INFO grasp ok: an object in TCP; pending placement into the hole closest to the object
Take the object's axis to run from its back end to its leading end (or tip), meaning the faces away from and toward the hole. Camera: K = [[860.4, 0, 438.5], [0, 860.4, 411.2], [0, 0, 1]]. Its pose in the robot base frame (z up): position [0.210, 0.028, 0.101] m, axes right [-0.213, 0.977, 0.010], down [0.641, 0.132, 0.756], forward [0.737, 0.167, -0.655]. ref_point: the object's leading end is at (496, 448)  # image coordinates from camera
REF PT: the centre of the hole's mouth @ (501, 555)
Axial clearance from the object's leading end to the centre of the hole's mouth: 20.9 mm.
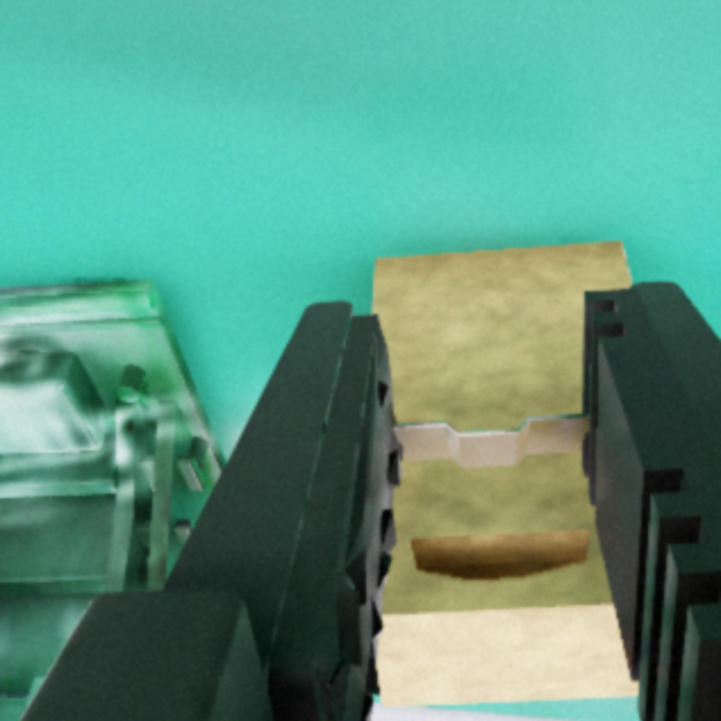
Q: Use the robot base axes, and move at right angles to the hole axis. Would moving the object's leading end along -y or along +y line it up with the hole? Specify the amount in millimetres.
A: 0 mm

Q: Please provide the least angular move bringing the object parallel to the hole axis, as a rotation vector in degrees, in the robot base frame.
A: [7, -22, 1]

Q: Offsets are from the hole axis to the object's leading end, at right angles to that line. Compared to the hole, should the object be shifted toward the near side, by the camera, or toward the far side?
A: Toward the far side, 2 mm.

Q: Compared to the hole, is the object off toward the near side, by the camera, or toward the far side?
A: Toward the near side, 2 mm.

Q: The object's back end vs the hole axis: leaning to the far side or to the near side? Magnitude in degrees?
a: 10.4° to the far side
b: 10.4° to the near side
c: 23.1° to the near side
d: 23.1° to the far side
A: c

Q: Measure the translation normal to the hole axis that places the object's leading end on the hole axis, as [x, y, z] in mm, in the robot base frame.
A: [0.0, -0.1, -1.7]

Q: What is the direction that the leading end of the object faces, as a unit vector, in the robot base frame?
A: [0.88, 0.26, -0.39]
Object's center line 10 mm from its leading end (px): (496, 414)
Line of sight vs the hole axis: 31.2°
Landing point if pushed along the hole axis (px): (502, 569)
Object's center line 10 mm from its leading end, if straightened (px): (492, 371)
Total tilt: 23.1°
